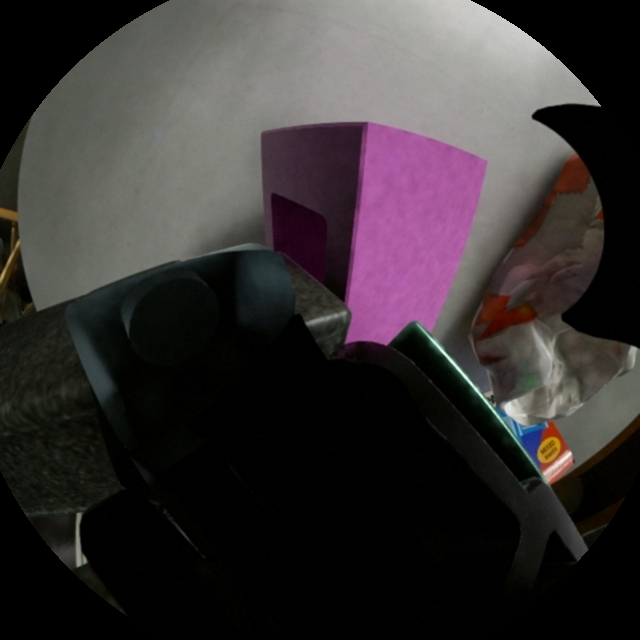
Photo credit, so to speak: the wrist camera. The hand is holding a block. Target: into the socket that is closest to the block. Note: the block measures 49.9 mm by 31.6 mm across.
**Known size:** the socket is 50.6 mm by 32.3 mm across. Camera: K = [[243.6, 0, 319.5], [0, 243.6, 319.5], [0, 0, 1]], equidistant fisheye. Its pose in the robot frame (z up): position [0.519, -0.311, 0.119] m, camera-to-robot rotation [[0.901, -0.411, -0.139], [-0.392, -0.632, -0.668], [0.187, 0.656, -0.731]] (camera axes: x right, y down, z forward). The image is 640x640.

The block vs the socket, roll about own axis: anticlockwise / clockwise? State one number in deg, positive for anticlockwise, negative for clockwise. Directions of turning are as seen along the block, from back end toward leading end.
1

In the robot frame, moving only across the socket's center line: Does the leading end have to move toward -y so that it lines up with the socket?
No

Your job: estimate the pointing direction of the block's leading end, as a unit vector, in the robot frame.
[0.77, -0.51, -0.38]

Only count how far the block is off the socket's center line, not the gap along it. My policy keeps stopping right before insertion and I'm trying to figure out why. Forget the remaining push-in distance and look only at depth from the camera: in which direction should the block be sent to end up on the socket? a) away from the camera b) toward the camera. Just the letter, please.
a

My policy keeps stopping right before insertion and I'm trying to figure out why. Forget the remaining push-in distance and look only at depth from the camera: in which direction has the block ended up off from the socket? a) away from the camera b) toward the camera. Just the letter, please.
b

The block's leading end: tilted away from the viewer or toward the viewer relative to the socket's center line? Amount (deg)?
7° away

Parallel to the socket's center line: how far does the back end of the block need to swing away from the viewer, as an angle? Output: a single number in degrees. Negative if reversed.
7

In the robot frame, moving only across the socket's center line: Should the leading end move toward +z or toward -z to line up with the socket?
-z

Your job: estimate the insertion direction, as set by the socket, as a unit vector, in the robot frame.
[0.84, -0.40, -0.35]

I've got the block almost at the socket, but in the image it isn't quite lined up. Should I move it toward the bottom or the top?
top

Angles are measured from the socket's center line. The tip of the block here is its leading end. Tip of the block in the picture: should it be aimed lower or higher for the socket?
higher

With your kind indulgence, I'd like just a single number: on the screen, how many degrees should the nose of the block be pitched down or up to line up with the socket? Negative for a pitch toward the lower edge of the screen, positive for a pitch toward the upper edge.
+4°
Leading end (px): (303, 350)
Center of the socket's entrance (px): (294, 282)
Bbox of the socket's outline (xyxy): [270, 191, 327, 370]
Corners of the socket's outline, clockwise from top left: (270, 191), (327, 217), (319, 370), (278, 315)
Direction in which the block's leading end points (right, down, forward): [0.82, -0.24, 0.51]
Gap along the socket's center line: 0.006 m
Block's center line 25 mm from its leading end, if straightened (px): (221, 383)
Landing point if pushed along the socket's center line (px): (320, 343)
